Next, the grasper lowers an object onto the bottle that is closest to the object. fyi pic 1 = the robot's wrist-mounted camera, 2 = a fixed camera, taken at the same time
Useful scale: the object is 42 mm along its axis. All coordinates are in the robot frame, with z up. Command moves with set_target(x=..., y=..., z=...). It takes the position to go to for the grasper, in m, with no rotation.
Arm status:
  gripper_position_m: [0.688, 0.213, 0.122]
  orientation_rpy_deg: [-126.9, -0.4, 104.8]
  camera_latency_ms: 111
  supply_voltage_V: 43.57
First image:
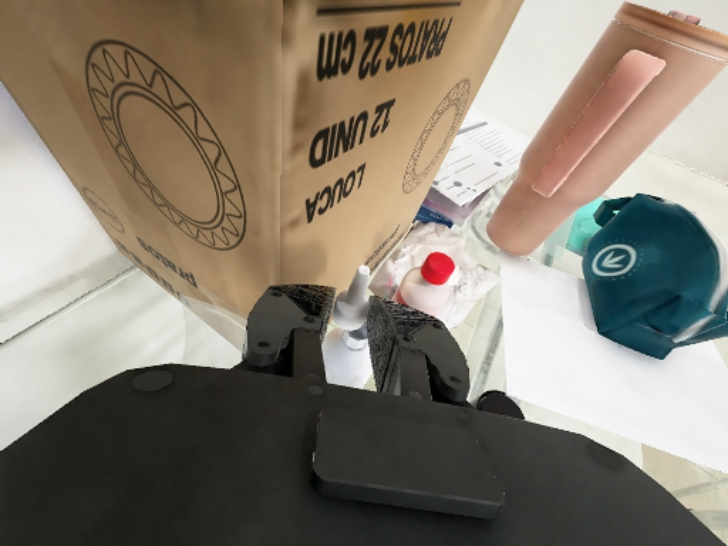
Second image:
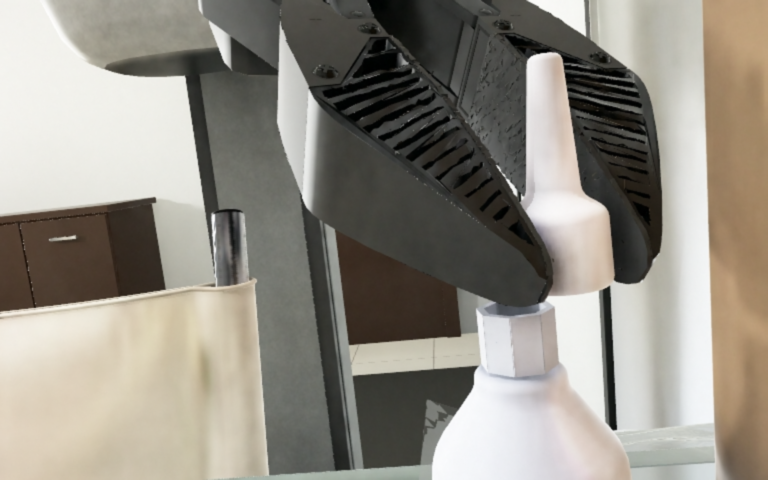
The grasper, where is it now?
[0.688, 0.213, 0.122]

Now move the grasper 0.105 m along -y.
set_target(x=0.688, y=0.108, z=0.122)

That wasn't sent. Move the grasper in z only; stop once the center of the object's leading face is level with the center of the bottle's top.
set_target(x=0.688, y=0.213, z=0.118)
